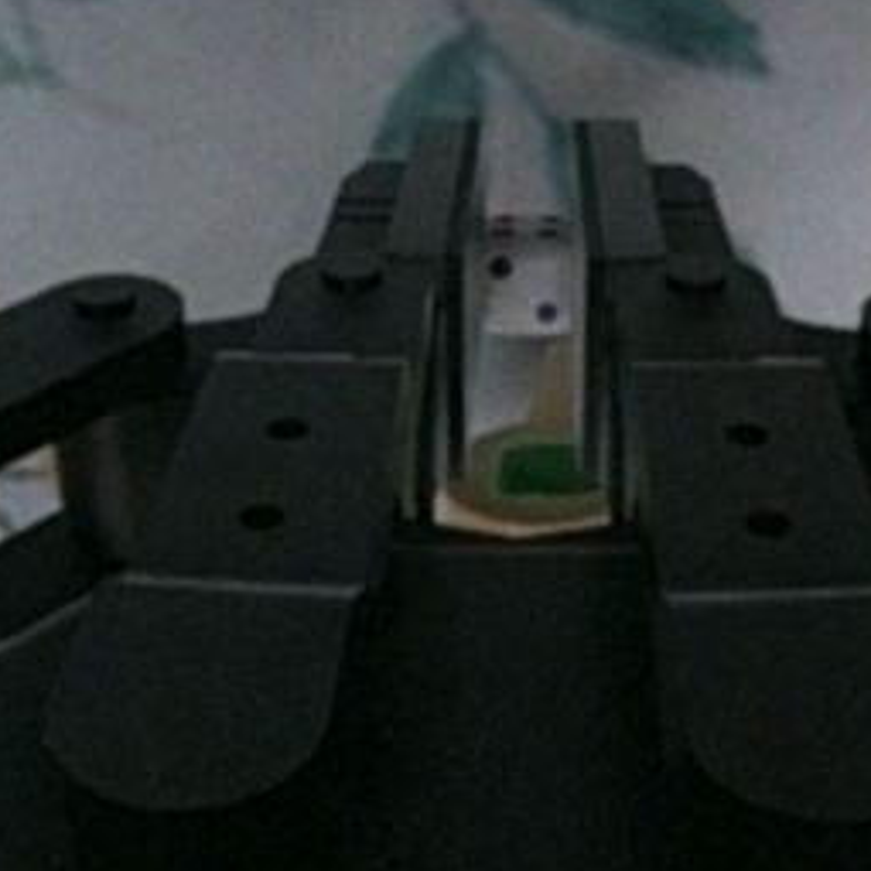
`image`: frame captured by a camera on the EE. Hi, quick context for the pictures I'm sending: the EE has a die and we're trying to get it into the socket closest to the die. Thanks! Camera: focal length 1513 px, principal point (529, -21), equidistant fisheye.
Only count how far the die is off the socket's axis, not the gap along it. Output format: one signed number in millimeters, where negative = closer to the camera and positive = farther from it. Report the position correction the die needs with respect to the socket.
-5
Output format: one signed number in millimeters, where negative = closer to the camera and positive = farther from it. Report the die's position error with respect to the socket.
5
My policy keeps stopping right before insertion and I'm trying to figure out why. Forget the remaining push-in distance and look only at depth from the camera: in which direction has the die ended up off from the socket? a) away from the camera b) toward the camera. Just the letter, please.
a
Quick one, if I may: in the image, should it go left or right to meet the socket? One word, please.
right
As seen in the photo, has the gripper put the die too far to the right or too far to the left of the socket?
It has put it too far to the left.
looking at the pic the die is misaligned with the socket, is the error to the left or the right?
to the left
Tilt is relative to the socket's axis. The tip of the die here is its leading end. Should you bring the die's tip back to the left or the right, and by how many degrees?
The right, 5°
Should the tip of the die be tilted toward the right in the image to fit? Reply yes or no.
yes
